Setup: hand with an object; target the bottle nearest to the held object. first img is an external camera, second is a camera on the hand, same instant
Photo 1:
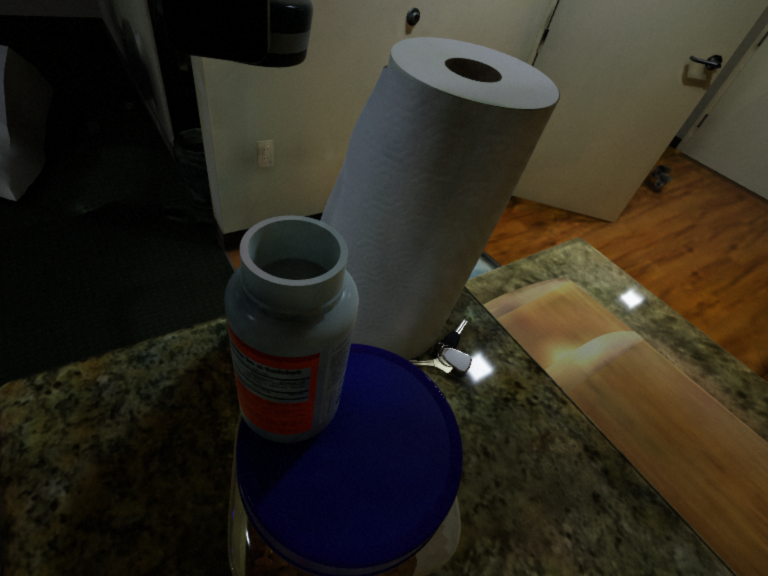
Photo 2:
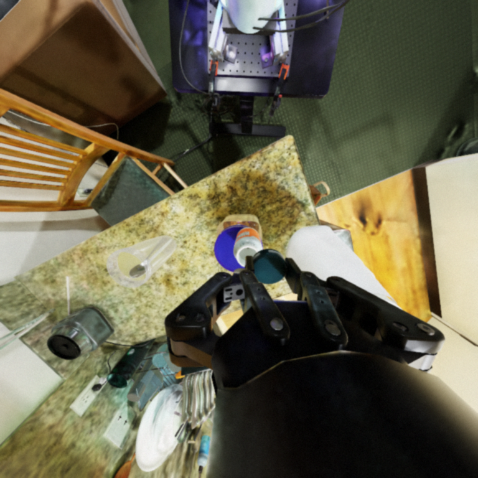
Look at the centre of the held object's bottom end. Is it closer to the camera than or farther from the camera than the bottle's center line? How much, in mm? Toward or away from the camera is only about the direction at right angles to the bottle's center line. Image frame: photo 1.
farther, 23 mm
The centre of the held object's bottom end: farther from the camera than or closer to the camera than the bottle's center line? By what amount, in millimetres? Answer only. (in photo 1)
farther, 23 mm
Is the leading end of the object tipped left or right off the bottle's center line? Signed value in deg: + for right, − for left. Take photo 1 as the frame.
-8
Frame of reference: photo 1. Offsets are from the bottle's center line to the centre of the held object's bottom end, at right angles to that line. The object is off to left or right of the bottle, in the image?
Left
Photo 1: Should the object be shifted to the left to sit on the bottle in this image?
No
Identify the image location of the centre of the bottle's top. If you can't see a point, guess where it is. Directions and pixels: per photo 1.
x=295, y=247
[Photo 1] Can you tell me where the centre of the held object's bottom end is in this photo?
x=234, y=36
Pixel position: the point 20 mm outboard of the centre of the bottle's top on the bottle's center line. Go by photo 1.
x=296, y=198
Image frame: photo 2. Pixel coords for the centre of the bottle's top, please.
x=248, y=257
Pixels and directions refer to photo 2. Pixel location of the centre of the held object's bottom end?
x=267, y=263
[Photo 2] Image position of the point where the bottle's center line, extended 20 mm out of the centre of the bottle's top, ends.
x=248, y=262
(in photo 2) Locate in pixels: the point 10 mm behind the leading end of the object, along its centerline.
x=268, y=268
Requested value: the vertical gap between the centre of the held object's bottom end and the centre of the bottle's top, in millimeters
56 mm
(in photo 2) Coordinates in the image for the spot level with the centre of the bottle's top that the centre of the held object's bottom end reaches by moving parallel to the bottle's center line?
x=263, y=246
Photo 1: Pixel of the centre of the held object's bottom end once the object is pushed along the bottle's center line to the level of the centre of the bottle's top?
x=246, y=205
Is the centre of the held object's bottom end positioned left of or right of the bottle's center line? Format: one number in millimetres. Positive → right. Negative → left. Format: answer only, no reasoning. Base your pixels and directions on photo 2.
24
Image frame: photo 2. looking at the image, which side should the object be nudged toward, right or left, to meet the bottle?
left
